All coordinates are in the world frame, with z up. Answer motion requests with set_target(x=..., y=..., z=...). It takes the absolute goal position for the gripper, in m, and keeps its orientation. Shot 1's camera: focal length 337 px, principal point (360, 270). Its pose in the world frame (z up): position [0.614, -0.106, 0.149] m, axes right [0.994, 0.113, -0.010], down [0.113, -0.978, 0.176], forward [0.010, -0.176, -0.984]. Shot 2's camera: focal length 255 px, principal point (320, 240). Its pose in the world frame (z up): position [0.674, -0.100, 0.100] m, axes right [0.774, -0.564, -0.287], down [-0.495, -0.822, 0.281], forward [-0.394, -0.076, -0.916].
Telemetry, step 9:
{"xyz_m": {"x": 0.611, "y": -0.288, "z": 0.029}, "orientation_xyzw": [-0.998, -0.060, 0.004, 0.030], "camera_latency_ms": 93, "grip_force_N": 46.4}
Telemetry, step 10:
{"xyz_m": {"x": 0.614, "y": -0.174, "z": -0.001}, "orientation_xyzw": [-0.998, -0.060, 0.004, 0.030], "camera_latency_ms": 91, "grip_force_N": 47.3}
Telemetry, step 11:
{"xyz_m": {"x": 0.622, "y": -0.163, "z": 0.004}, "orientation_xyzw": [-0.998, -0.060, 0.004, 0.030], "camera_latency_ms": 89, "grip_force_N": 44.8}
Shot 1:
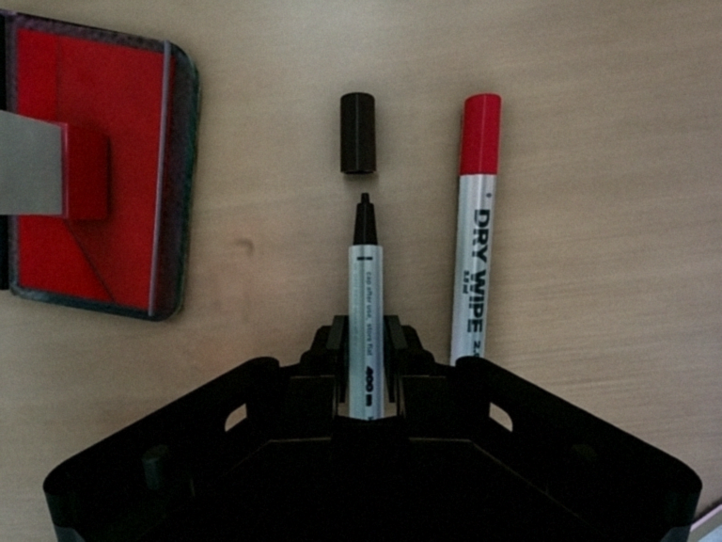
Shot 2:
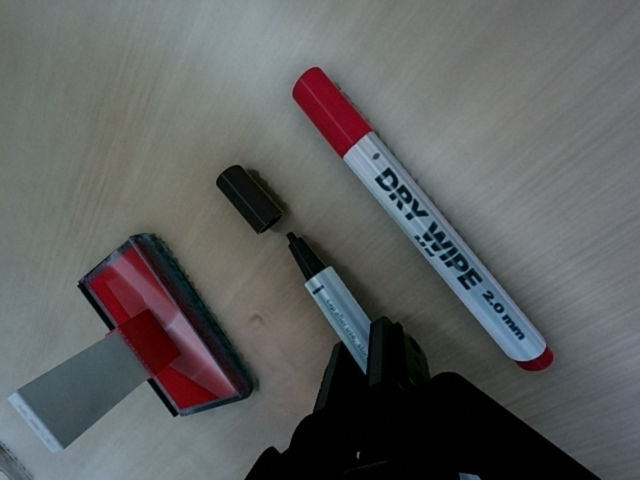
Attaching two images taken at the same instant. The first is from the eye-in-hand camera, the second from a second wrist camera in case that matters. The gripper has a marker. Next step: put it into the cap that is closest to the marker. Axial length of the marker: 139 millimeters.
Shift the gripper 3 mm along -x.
set_target(x=0.619, y=-0.163, z=0.004)
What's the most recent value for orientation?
[-0.998, -0.060, 0.004, 0.030]
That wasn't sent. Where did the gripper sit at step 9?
{"x": 0.611, "y": -0.288, "z": 0.029}
